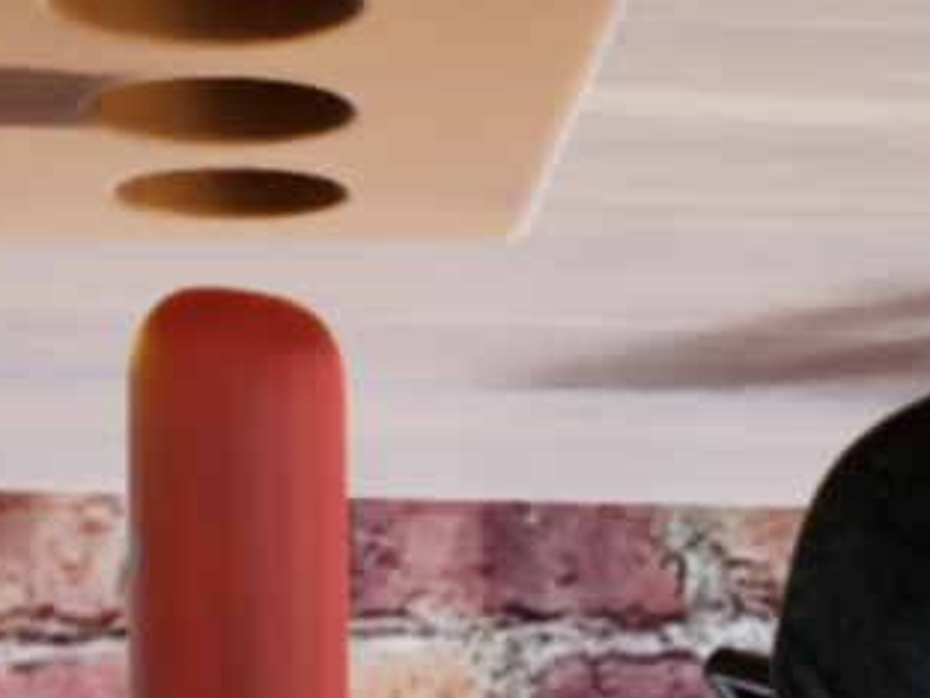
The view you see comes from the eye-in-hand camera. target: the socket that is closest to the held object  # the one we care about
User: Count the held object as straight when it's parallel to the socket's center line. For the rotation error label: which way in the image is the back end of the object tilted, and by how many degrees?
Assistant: Left, 4°
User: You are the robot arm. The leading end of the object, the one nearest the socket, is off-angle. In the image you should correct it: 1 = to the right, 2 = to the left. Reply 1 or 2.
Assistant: 2
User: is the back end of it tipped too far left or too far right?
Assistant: left
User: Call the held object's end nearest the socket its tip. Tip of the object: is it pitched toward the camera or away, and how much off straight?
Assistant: Away, 5°
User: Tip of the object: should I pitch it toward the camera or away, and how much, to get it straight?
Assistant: Toward, 5°
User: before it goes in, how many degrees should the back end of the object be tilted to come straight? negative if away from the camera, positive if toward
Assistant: -5°
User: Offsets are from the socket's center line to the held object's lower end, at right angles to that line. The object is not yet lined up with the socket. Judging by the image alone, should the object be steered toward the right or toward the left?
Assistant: Toward the left
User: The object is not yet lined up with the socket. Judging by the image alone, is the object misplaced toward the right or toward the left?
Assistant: Toward the right
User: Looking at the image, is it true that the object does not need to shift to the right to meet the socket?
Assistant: Yes
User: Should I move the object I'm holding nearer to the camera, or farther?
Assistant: I should move it farther.
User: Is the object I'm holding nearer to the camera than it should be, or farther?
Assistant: It's nearer than it should be.
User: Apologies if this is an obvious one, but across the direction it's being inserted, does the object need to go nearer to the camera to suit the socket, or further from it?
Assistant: further
